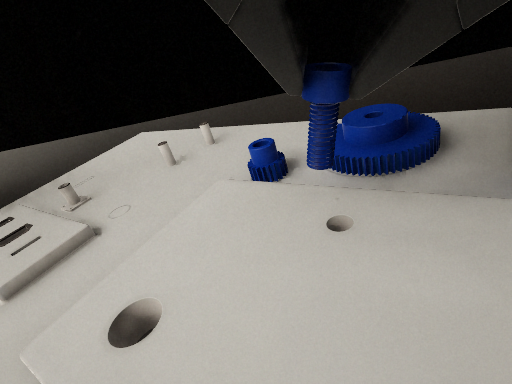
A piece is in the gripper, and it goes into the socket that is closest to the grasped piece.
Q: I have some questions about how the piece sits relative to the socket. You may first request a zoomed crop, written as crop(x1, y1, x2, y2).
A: crop(160, 50, 420, 310)
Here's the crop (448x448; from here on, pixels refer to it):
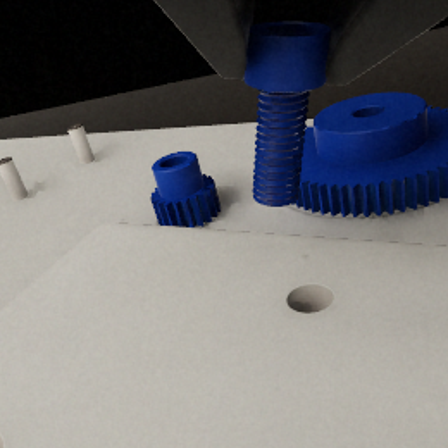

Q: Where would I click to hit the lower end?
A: (274, 196)

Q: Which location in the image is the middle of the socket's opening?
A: (309, 297)

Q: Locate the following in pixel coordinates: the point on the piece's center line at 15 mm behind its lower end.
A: (281, 114)

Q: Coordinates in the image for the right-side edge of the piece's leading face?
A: (298, 196)

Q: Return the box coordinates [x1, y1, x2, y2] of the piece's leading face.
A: [252, 186, 298, 206]

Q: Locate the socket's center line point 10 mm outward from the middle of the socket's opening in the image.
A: (302, 256)

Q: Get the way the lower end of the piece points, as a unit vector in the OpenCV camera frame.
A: [0.04, 0.85, 0.53]

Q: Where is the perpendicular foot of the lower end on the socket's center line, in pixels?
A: (292, 193)

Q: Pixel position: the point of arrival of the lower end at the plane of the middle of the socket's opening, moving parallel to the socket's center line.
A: (294, 299)

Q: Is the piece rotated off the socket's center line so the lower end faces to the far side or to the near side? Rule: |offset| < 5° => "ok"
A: ok

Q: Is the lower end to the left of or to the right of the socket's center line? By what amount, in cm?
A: 0.30 cm left

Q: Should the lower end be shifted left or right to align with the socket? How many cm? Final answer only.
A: 0.30 cm right

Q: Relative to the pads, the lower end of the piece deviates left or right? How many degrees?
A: 3° right

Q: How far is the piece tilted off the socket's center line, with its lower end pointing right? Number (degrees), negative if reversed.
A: -14

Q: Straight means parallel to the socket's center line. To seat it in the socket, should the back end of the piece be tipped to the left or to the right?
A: left

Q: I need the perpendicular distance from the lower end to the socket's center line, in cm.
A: 0.30

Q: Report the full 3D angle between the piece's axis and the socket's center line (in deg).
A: 14
